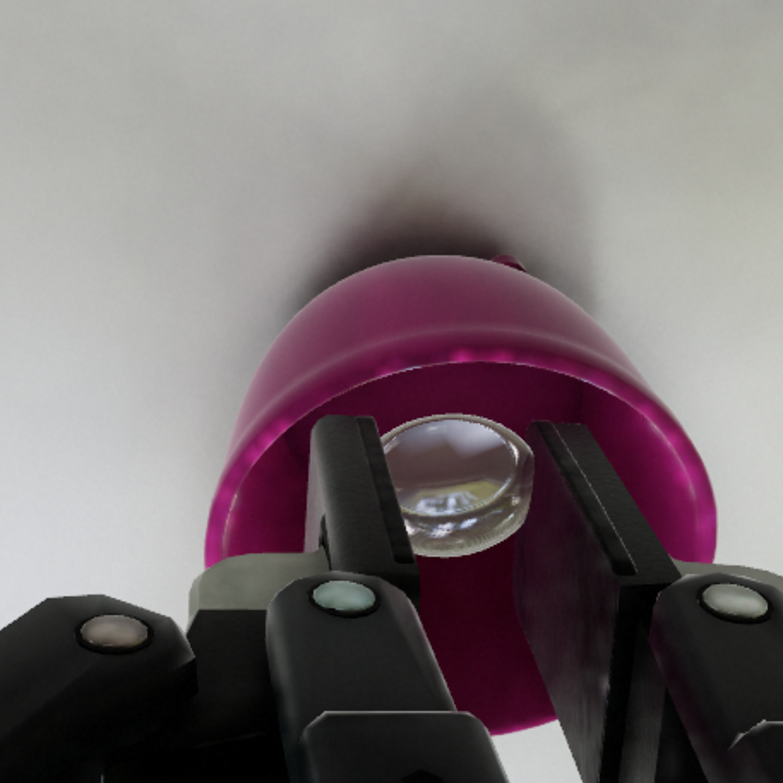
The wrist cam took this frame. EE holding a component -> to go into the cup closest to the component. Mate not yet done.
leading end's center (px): (443, 467)
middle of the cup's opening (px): (460, 560)
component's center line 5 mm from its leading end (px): (449, 502)
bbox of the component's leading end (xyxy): [356, 404, 532, 525]
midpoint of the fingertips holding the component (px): (442, 510)
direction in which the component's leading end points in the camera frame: [-0.01, -0.60, 0.80]
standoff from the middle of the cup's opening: 0.4 cm
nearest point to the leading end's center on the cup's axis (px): (465, 586)
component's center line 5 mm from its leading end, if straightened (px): (449, 497)
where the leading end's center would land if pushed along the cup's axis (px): (439, 442)
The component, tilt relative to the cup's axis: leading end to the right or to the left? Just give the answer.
right
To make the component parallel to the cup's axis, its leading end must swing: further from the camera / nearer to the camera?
further
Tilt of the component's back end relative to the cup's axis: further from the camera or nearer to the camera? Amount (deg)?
further, 8 degrees
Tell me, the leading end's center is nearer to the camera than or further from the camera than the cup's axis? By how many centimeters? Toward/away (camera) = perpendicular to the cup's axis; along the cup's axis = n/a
nearer, 1.7 cm
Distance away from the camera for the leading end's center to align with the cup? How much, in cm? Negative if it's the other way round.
1.7
